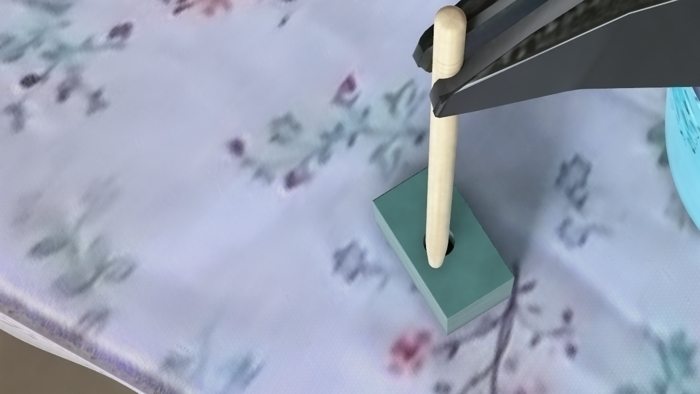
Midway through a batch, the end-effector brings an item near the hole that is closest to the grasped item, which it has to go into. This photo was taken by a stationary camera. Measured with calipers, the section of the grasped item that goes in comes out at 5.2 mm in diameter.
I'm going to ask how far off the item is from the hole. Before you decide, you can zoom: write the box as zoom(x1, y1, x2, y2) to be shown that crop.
zoom(380, 180, 520, 320)
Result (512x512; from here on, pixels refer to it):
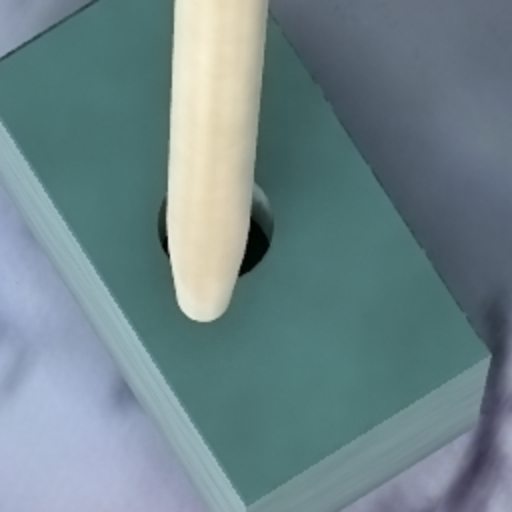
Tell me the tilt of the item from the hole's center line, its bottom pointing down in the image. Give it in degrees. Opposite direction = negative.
4.1
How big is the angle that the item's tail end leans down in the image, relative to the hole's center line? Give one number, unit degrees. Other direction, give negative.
-4.1
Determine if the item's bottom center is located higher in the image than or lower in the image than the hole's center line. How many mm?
6 mm lower
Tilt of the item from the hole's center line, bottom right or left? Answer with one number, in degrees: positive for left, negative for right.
1.0
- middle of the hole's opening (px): (215, 224)
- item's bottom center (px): (203, 298)
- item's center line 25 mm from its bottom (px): (208, 216)
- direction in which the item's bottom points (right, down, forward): [0.02, 0.25, 0.97]
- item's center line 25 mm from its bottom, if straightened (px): (201, 242)
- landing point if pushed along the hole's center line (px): (203, 311)
